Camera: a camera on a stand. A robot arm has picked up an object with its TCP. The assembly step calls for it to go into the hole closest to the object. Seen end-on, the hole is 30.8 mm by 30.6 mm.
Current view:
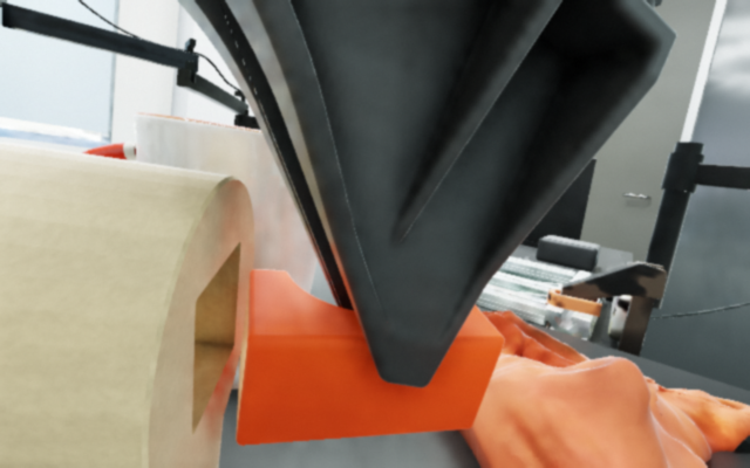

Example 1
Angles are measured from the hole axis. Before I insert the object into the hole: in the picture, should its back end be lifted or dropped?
Dropped
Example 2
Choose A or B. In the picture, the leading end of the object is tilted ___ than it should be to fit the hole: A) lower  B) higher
A
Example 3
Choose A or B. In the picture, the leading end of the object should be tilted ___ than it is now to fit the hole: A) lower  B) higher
B
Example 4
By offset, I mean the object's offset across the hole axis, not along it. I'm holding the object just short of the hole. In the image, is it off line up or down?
down
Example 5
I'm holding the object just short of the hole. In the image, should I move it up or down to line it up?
up
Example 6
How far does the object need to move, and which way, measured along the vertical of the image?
4.2 mm toward the top
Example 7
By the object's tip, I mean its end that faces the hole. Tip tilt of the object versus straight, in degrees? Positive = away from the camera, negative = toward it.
-11°
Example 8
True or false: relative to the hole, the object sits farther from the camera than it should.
True
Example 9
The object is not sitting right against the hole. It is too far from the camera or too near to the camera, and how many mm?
Too far from the camera, by 7.8 mm.
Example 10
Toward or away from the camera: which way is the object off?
Away from the camera
